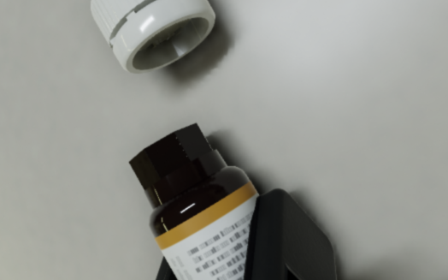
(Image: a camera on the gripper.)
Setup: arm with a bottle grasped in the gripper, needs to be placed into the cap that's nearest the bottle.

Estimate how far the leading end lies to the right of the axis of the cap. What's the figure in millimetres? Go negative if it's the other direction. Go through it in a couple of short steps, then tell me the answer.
Leading end at [164, 143], cap at [171, 44]
Gap along the axis ≈ 16.7 mm
Pushed straight in, it lands at [127, 79]
Its miss has a component of 54.7 px left
Scale that way ≈ 4.59 px/mm
Offset = 54.7 / 4.59 = 11.9 mm
Answer: -11.9
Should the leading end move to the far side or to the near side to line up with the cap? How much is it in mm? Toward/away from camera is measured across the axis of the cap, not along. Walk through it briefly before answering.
Leading end at [164, 143], cap at [171, 44]
Gap along the axis ≈ 16.7 mm
Pushed straight in, it lands at [127, 79]
Its miss has a component of 8.3 px to the far side
Scale that way ≈ 1.58 px/mm
Offset = 8.3 / 1.58 = 5.3 mm
Answer: near side, 5.3 mm
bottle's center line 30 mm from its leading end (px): [234, 262]
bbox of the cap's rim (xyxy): [132, 17, 208, 69]
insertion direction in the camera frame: [-0.51, -0.86, 0.08]
